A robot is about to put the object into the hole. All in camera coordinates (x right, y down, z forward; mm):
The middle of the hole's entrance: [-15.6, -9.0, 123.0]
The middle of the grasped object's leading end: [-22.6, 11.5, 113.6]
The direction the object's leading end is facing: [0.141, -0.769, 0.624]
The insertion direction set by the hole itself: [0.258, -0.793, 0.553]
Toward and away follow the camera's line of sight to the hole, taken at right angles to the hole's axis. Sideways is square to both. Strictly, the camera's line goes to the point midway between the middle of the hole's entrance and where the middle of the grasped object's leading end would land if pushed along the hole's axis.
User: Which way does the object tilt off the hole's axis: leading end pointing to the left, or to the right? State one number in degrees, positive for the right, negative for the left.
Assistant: -5.0
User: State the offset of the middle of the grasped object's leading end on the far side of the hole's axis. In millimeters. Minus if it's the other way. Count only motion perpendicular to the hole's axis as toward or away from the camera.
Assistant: +4.1
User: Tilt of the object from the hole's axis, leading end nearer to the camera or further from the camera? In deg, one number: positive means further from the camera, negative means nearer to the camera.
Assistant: +6.2
